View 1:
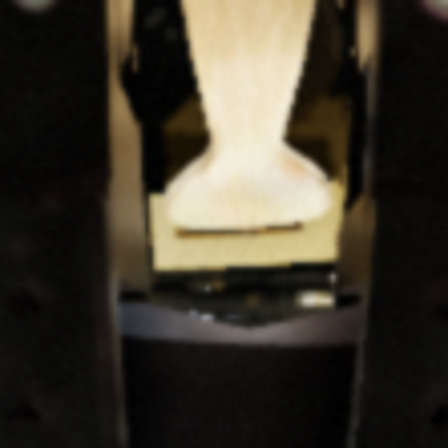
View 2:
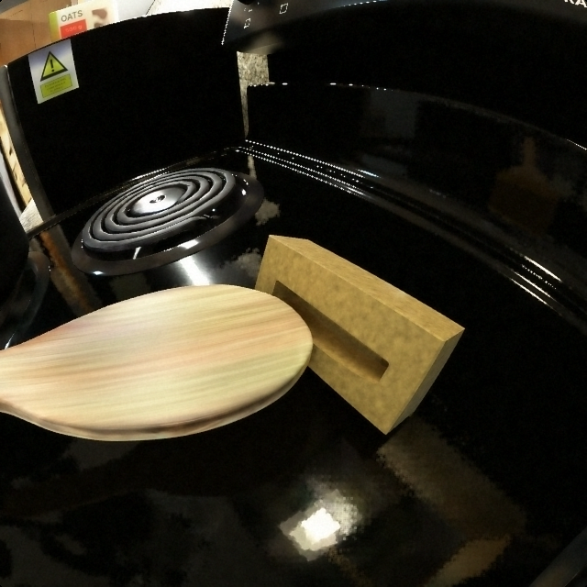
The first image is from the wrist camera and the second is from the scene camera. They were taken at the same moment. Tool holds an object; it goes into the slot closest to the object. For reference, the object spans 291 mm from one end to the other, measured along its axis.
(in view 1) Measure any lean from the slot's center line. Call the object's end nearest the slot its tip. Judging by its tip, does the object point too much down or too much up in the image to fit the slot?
down

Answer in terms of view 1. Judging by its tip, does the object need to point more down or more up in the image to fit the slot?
up

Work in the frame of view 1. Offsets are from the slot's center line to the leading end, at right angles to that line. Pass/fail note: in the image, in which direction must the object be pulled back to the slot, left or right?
Left

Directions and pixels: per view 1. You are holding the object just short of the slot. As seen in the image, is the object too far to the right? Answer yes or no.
Yes

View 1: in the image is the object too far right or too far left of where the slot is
too far right

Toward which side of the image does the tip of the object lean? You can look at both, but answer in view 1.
Left

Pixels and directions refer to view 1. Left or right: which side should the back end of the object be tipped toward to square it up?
Left
